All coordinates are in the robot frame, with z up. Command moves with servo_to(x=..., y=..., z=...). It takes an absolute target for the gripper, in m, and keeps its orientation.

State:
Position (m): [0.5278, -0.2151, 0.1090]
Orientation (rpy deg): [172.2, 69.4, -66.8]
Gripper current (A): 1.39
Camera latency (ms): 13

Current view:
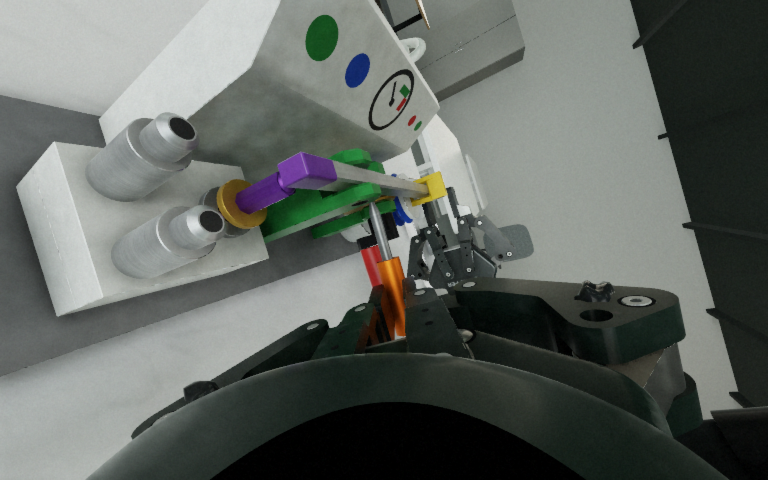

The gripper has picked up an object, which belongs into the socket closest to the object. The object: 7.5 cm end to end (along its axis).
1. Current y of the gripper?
-0.2151 m
